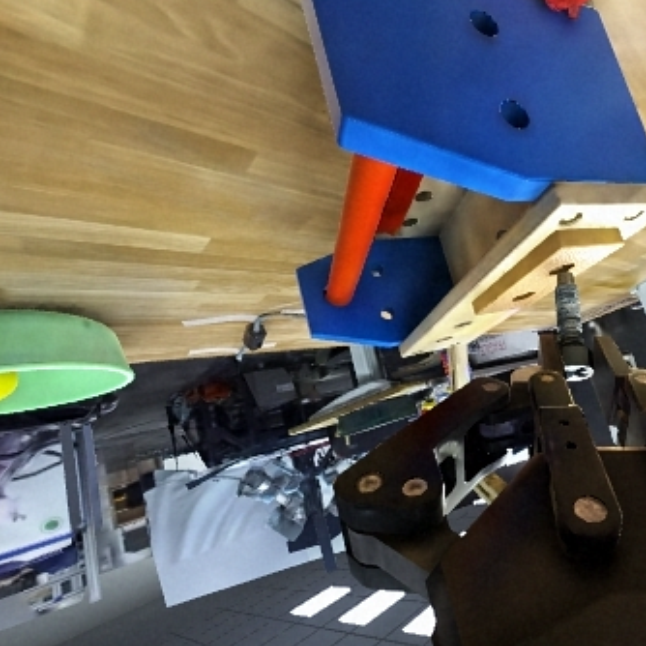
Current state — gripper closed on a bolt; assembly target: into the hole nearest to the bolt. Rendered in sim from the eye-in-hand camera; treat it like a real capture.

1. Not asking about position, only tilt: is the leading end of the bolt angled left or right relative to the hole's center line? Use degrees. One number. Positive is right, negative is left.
11
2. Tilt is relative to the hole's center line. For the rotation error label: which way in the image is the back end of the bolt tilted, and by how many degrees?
Left, 11°
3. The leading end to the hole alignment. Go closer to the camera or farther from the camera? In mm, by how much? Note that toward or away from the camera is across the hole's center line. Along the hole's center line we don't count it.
Unclear from this view: probably between 14.0 mm closer and 2.0 mm farther. A closer look or another angle would help.
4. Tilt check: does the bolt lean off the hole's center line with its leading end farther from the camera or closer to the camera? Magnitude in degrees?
farther, 20°
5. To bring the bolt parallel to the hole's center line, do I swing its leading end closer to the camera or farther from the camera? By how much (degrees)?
closer, 20°
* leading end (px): [564, 275]
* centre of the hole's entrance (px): [561, 269]
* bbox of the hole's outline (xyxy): [548, 263, 575, 275]
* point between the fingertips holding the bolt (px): [573, 355]
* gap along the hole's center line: 3.1 mm
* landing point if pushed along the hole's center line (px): [563, 269]
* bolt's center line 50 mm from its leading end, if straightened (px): [598, 373]
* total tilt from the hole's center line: 23°
